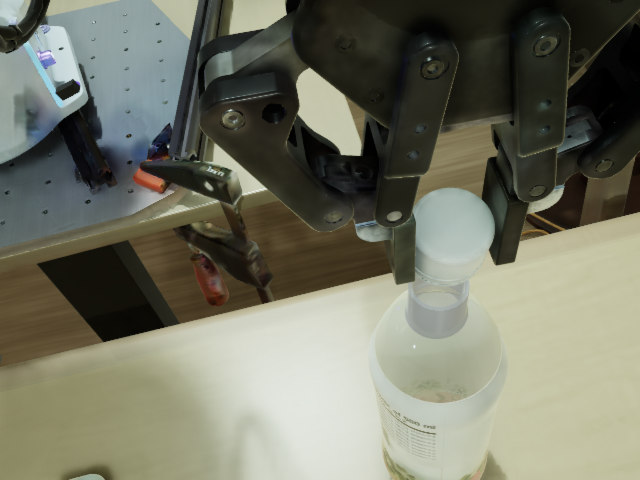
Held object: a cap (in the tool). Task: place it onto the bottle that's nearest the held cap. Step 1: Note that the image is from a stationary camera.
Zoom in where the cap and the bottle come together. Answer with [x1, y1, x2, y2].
[350, 160, 560, 370]
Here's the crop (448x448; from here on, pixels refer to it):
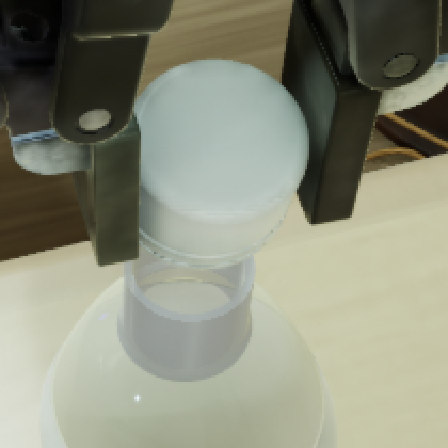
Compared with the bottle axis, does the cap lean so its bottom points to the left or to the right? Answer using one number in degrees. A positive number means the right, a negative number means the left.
-5
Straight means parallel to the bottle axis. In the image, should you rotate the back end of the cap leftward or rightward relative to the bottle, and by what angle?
Leftward, 5°
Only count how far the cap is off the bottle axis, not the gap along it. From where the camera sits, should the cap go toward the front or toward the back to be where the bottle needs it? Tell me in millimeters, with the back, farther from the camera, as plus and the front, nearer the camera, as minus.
-1.8 mm
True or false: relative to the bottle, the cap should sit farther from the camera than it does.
False
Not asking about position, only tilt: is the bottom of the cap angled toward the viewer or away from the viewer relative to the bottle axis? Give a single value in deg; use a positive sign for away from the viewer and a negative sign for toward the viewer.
15
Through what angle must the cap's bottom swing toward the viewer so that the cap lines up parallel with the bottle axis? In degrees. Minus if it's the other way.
15
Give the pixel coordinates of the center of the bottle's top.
[189, 265]
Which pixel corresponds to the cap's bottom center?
[199, 187]
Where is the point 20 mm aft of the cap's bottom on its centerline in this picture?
[211, 141]
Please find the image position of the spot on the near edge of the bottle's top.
[187, 321]
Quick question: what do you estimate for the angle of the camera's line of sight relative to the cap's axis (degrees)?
23 degrees
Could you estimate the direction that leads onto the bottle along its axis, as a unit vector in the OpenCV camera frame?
[0.14, 0.62, 0.78]
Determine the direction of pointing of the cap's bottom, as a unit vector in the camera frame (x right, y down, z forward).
[0.09, 0.39, 0.92]
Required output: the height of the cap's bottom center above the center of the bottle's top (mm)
22.2 mm
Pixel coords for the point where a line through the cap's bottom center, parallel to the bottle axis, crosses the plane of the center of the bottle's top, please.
[196, 257]
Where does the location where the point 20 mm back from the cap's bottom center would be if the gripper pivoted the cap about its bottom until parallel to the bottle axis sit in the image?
[202, 114]
